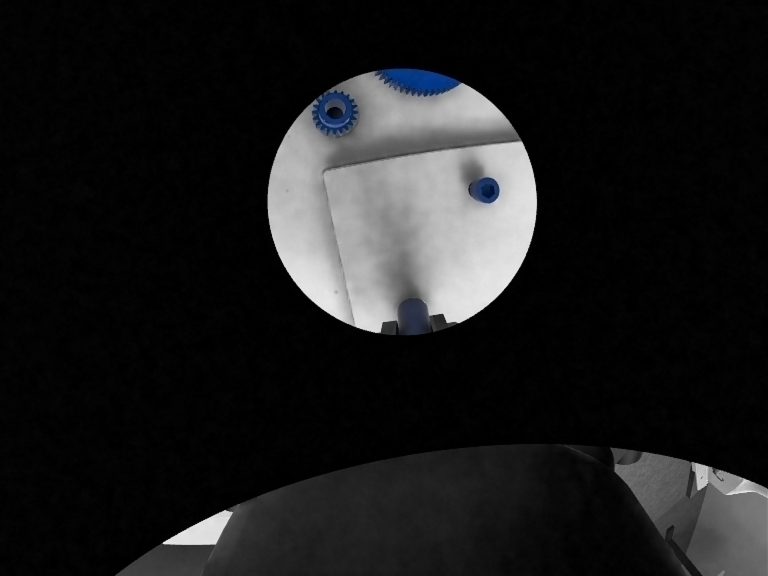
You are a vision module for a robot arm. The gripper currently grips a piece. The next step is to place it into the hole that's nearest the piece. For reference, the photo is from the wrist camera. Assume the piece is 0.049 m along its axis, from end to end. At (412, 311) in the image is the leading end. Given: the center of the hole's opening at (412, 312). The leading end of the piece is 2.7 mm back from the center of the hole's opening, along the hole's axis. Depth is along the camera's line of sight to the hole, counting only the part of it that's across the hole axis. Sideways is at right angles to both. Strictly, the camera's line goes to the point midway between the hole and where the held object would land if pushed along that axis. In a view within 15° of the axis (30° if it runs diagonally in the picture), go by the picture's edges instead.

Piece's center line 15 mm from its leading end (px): (414, 326)
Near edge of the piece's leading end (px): (405, 299)
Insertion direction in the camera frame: [-0.15, -0.30, 0.94]
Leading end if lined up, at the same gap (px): (414, 314)
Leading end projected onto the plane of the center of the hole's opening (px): (411, 309)
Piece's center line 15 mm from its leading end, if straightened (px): (419, 322)
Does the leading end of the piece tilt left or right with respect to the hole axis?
Right
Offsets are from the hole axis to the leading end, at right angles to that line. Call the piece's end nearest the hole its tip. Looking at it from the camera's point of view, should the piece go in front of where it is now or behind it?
behind
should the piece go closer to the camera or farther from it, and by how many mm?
farther from the camera, 2.1 mm
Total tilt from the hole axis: 13°
